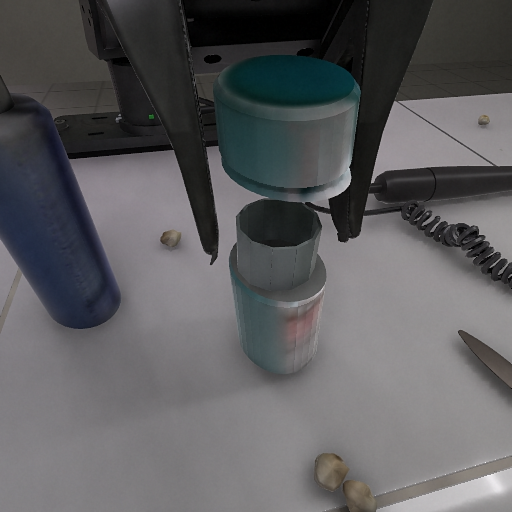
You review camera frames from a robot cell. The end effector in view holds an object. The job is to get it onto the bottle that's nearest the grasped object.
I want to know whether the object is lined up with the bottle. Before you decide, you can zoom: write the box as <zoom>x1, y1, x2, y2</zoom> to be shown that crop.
<zoom>130, 20, 410, 300</zoom>
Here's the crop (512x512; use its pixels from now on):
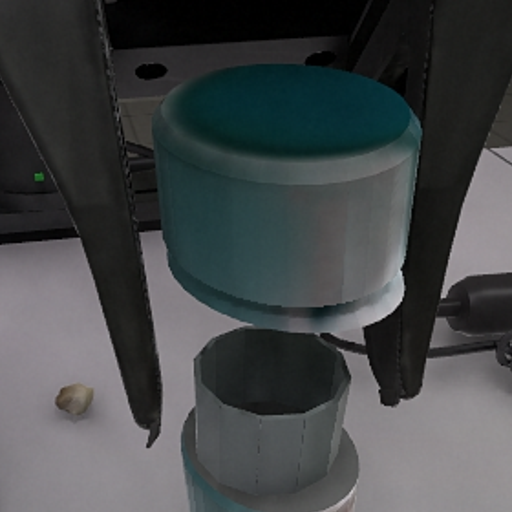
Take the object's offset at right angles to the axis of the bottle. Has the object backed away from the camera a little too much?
No
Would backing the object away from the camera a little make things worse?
No
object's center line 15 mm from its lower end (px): (289, 168)
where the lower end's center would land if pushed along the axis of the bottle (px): (273, 378)
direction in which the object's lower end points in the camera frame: [-0.01, 0.73, 0.69]
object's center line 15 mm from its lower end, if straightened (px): (289, 168)
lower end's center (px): (282, 260)
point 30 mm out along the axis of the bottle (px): (281, 220)
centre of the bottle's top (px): (271, 368)
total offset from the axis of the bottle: 3.2 mm
